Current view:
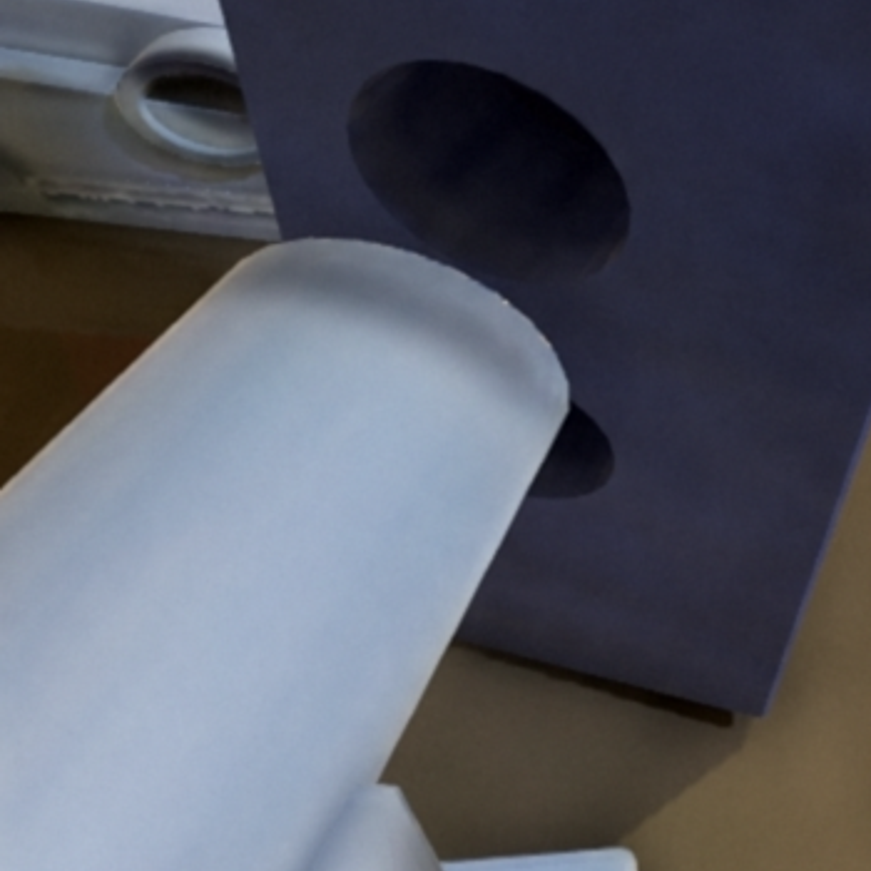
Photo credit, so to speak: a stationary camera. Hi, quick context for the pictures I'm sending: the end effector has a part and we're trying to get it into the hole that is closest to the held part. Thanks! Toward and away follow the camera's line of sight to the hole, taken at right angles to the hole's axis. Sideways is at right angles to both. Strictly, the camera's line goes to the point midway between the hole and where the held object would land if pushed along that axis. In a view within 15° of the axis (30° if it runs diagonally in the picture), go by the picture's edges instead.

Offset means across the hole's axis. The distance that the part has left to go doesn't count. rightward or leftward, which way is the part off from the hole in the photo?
rightward
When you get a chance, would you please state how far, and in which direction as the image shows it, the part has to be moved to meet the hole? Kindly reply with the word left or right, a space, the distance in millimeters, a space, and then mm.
left 3 mm
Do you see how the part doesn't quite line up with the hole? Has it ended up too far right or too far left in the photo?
It's ended up too far right.
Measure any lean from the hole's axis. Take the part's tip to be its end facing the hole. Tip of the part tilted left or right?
Left
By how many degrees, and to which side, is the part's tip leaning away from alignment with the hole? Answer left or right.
3 degrees, left
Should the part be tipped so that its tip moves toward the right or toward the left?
Its tip should move toward the right.
